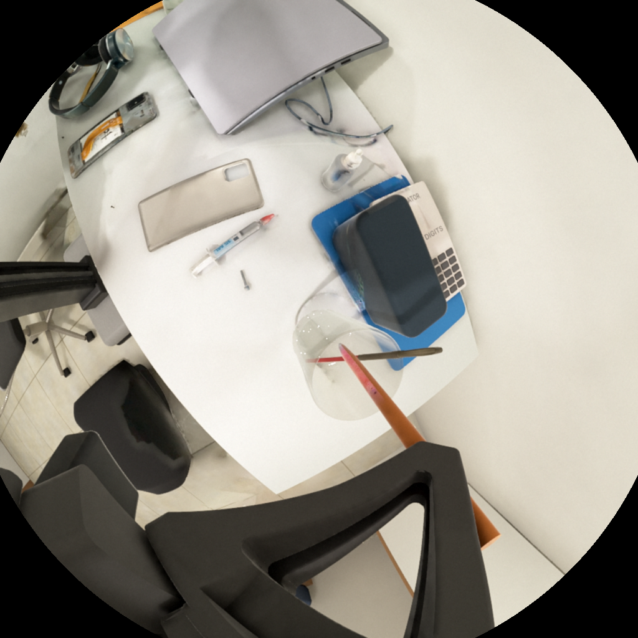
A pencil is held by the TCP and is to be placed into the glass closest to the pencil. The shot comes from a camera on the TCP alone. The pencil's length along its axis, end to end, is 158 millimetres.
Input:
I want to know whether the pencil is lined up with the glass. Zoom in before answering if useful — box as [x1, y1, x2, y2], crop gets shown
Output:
[160, 240, 490, 570]
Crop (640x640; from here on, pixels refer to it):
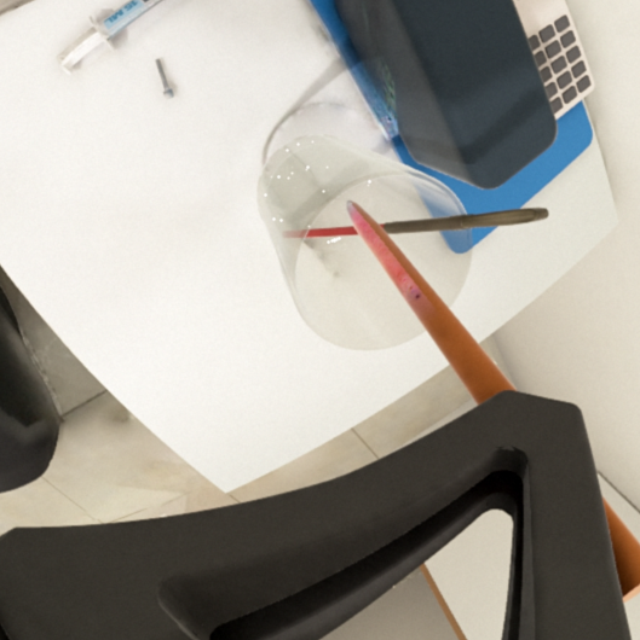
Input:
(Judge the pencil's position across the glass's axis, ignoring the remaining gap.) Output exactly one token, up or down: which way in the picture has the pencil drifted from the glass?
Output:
up
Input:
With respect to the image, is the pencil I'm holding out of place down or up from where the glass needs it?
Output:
up
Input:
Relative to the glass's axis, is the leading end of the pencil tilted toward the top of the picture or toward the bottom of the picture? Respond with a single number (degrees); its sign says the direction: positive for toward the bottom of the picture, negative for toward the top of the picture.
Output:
-3
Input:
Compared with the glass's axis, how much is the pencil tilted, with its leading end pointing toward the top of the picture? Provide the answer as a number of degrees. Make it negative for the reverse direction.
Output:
+3
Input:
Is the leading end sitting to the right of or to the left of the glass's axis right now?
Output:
Left
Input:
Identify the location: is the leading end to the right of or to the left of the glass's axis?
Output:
Left
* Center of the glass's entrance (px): (388, 267)
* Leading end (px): (348, 202)
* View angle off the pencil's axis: 24°
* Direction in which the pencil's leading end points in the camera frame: [-0.17, -0.23, 0.96]
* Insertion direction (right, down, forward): [-0.23, -0.17, 0.96]
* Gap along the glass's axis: 0.3 mm
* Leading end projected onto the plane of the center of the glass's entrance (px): (348, 202)
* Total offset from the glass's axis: 35.1 mm
